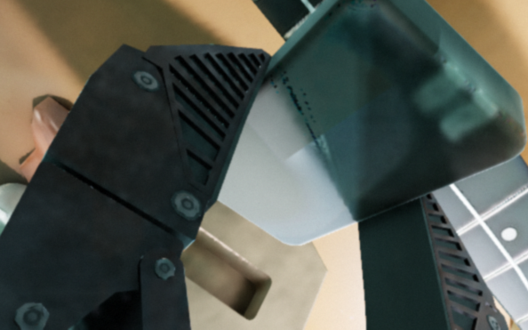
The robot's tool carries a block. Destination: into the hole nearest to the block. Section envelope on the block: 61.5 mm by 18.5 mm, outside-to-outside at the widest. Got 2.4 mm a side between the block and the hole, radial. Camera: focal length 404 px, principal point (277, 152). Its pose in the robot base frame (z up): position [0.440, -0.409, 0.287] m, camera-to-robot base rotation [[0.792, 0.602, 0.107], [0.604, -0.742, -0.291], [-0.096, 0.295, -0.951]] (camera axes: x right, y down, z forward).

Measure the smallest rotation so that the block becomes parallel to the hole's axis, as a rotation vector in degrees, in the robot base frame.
[4, -4, 5]
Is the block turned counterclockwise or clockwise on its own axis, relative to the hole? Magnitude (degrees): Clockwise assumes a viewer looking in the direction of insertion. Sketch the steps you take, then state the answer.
Across its leading end, its midline runs from (188, 160) to (292, 230)
Matched to the hole, that would run from (192, 155) to (289, 236)
So it's rolled about 7° counterclockwise
So: 7° counterclockwise
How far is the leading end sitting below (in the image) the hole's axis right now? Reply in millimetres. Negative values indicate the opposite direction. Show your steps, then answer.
Leading end at (242, 196), hole at (207, 260)
Gap along the axis ≈ 35.9 mm
Pushed straight in, it lands at (215, 222)
Its miss has a component of 39.2 px up in the image
Scale that way ≈ 2.04 px/mm
Offset = 39.2 / 2.04 = 19.2 mm
So: -19.2
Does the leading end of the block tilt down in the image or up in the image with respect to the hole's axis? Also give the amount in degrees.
0°
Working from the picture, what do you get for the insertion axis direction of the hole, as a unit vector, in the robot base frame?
[0.00, -0.82, -0.57]
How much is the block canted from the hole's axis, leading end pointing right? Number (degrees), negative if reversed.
-7
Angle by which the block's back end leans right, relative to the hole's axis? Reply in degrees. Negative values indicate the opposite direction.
7
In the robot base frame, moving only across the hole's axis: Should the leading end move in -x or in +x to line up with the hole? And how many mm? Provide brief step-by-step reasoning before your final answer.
Move right ≈ -2.6 mm, along [0.88, 0.27, -0.39]
Move down in the image ≈ 19.2 mm, along [0.47, -0.50, 0.72]
x: -2.6 × 0.88 + 19.2 × 0.47 = 6.7 mm
So: 6.7 mm +x
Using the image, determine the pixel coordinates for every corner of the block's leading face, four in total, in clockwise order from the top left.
(198, 145), (297, 214), (286, 247), (179, 176)
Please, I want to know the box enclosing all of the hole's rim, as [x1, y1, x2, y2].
[132, 200, 274, 323]
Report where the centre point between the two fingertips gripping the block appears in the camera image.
(320, 134)
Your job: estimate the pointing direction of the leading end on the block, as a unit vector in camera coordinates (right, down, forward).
[-0.55, 0.41, 0.73]
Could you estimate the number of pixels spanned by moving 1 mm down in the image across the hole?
2.1
